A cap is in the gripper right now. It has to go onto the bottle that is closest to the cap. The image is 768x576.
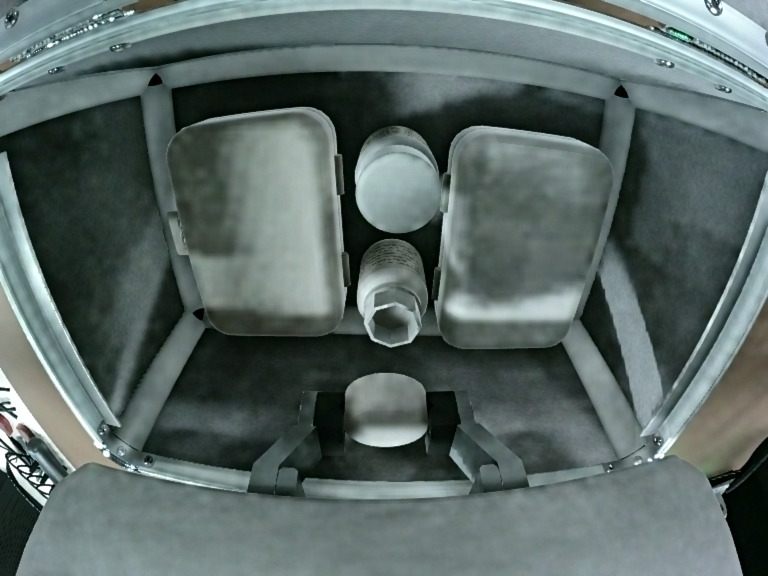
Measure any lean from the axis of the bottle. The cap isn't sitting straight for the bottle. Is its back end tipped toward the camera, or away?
Away

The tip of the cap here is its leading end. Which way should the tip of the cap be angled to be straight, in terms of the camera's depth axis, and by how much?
Away from the camera, 8°

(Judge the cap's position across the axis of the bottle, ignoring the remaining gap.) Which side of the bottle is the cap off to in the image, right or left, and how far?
Left, 3.2 mm

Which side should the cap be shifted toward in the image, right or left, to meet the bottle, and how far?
Right, 3.2 mm

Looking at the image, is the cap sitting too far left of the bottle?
Yes

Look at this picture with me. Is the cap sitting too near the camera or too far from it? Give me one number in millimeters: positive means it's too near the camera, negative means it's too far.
-7.1 mm

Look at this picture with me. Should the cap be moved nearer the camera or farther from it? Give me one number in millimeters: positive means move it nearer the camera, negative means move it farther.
+7.1 mm

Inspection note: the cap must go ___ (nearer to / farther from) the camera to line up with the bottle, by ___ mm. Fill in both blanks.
Nearer to, 7.1 mm
